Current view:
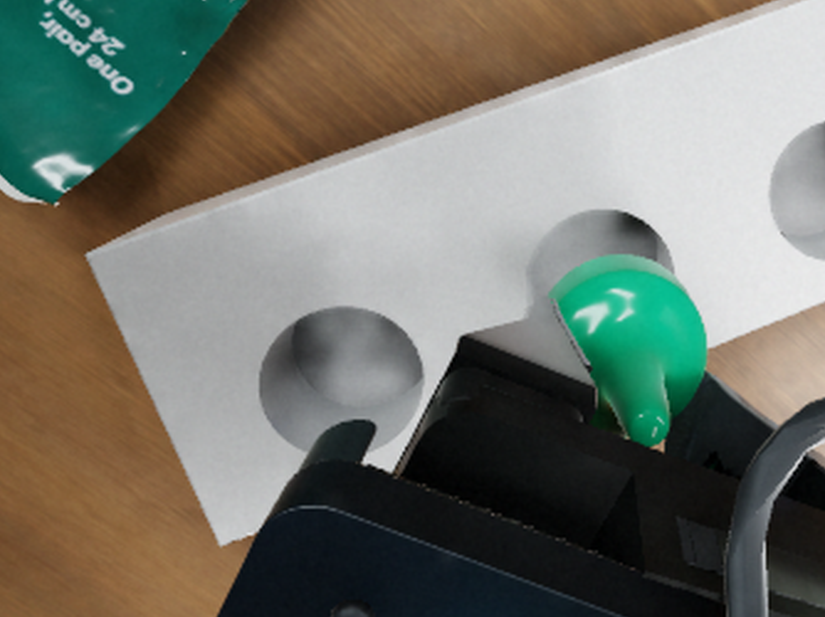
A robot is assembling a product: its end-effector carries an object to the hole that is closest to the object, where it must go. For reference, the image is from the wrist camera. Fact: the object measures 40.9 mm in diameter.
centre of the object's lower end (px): [617, 335]
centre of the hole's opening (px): [601, 282]
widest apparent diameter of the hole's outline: 152 px
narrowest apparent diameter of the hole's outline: 144 px
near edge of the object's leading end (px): [594, 258]
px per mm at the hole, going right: 3.6
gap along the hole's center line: 22.6 mm
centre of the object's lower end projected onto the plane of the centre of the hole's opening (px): [607, 303]

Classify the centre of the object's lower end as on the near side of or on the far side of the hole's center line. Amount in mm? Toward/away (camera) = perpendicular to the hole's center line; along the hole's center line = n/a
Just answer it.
6.1 mm to the far side

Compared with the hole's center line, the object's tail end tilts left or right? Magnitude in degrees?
0.7° right

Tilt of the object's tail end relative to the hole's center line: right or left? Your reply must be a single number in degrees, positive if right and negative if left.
0.7
